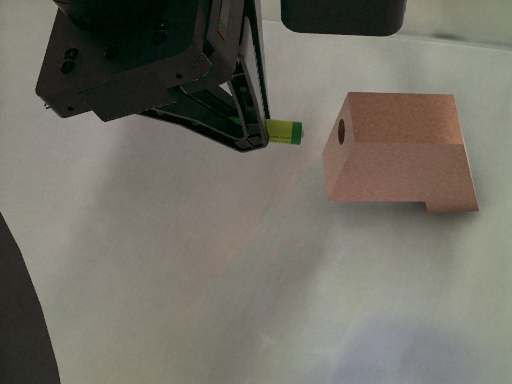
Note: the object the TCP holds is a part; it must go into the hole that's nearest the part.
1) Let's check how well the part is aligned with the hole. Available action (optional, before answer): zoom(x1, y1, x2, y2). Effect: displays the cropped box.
zoom(260, 90, 380, 210)
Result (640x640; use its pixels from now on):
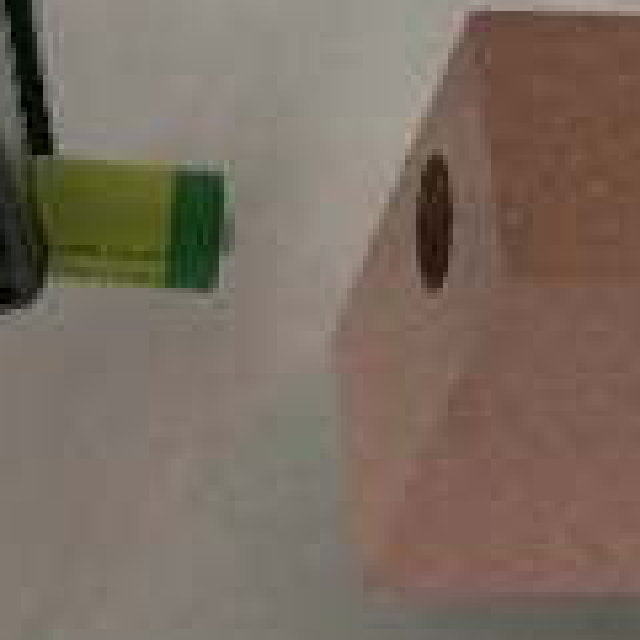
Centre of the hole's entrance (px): [434, 222]
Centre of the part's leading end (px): [233, 234]
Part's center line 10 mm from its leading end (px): [112, 223]
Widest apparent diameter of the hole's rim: 140 px
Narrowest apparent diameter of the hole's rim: 36 px
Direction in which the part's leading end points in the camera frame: [1.00, 0.09, -0.01]
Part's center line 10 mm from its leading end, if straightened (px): [114, 232]
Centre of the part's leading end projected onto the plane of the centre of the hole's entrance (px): [409, 237]
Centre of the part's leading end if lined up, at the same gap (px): [254, 219]
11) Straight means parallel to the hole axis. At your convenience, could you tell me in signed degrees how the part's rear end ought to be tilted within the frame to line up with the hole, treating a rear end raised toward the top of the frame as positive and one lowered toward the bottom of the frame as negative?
-4°
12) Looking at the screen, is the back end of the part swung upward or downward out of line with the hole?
upward
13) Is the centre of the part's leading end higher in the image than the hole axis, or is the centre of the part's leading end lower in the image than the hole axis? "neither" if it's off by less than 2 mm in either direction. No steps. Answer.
neither
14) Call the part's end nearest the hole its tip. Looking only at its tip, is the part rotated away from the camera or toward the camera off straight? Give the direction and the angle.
Toward the camera, 11°
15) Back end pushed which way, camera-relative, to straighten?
Toward the camera.
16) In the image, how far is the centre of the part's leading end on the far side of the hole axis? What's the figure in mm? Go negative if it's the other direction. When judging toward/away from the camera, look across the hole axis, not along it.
7.7
